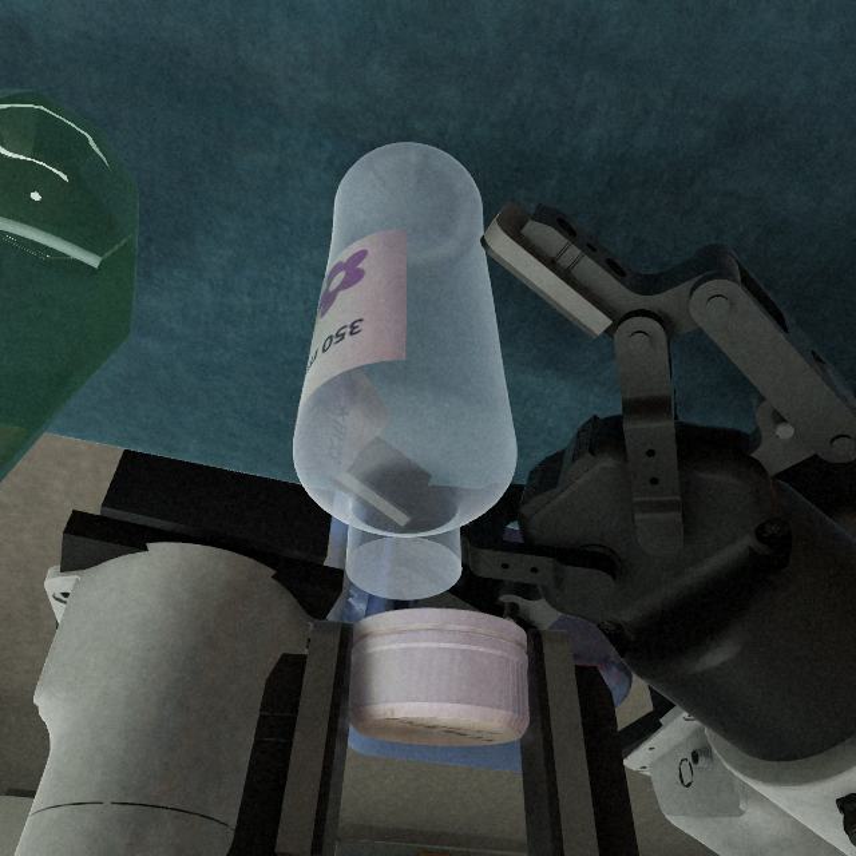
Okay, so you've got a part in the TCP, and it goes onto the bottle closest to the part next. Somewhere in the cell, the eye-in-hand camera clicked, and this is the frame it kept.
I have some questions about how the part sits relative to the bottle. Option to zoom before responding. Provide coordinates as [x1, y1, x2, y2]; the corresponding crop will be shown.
[280, 380, 710, 810]
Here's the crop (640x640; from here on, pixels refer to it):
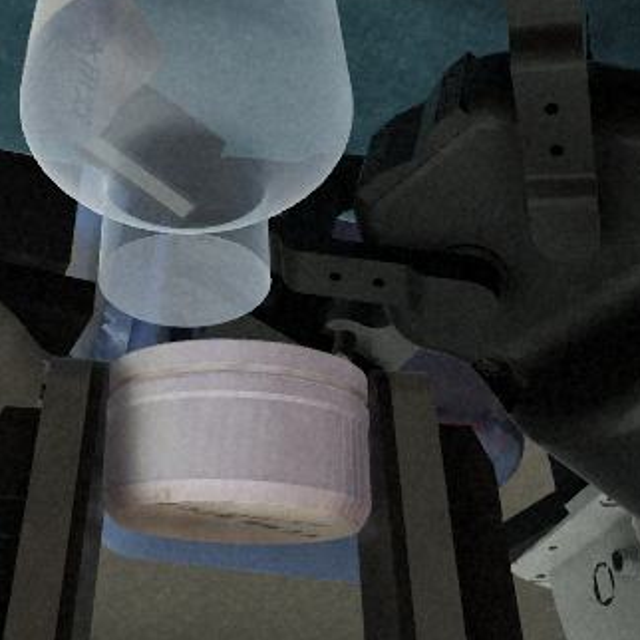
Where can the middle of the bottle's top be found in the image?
(184, 282)
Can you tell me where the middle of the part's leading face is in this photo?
(237, 379)
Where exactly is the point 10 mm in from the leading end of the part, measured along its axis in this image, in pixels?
(235, 461)
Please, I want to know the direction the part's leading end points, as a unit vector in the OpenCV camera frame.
[0.04, -0.84, 0.54]
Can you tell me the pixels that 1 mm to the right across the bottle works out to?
6.9
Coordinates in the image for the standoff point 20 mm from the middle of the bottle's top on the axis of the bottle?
(180, 413)
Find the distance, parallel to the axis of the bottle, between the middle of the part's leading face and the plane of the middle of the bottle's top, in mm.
18.8 mm
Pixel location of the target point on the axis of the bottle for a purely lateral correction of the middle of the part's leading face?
(181, 404)
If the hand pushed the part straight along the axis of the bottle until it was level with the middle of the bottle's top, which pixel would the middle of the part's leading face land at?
(236, 255)
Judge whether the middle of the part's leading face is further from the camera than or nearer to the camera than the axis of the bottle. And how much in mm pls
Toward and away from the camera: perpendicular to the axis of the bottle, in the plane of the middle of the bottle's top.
nearer, 7.0 mm
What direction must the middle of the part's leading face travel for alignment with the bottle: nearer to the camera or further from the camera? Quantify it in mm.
further, 7.0 mm
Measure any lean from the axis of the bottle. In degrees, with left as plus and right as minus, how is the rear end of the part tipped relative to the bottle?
+2°
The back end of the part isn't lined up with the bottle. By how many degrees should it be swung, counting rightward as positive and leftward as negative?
+2°
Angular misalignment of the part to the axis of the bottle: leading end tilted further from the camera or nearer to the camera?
nearer
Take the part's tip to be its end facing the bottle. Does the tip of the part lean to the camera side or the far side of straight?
It leans to the camera side, by 11°.
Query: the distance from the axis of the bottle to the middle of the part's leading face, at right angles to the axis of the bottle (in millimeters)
10.2 mm
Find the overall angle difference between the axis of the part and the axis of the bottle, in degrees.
12°
